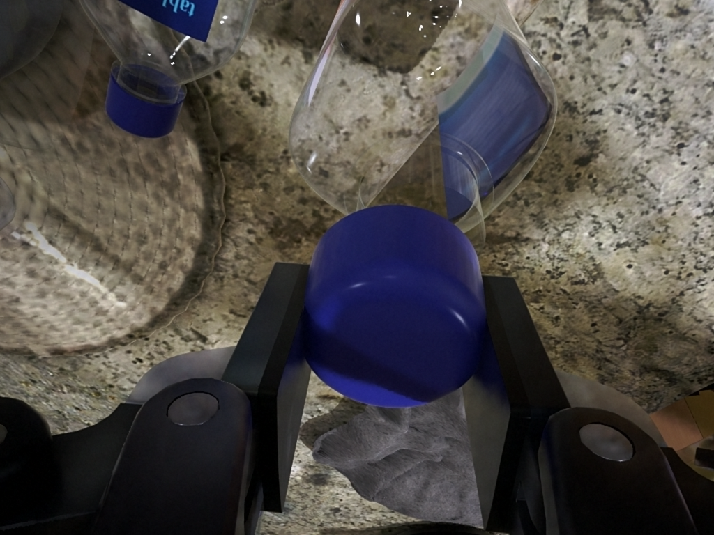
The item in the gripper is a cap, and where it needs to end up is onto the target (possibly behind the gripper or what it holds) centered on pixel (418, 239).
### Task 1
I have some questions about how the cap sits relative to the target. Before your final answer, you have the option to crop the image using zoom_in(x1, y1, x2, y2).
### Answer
zoom_in(290, 160, 620, 490)
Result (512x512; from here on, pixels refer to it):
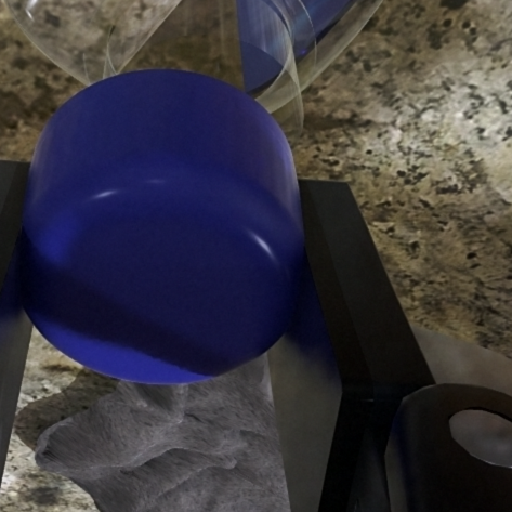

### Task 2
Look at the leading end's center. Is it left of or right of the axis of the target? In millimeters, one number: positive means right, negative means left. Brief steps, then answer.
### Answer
Leading end at (161, 182), target at (198, 123)
Gap along the axis ≈ 7.8 mm
Pushed straight on, it lands at (163, 142)
Its miss has a component of 35.6 px left
Scale that way ≈ 7.99 px/mm
Offset = 35.6 / 7.99 = 4.5 mm
Answer: -4.5

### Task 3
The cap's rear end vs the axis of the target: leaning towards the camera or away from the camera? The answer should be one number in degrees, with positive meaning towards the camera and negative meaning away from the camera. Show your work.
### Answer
If it were straight, the cap would be seen about 41° from end-on
It's seen about 37° from end-on
Its rear end leans 41 - 37 = 4° towards the camera, so its leading end points away from the camera
Answer: 4

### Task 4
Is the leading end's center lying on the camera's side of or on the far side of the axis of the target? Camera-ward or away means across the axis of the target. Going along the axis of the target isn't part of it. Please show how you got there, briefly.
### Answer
Leading end at (161, 182), target at (198, 123)
Gap along the axis ≈ 7.8 mm
Pushed straight on, it lands at (163, 142)
Its miss has a component of 18.7 px away from the camera
Scale that way ≈ 6.33 px/mm
Offset = 18.7 / 6.33 = 3.0 mm
Answer: far side

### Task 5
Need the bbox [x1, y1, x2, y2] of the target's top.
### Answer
[97, 34, 303, 199]

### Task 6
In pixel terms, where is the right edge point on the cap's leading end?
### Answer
(294, 184)

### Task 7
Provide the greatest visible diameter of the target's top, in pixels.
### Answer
206 px

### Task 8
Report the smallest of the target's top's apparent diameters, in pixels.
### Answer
164 px

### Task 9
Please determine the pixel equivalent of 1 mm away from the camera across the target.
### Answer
6.5

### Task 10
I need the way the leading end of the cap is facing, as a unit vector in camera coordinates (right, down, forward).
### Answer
[0.08, -0.59, 0.81]

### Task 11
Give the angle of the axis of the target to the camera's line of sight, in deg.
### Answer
37 deg

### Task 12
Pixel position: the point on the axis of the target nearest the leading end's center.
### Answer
(199, 163)

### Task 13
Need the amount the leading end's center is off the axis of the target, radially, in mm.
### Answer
5.3 mm
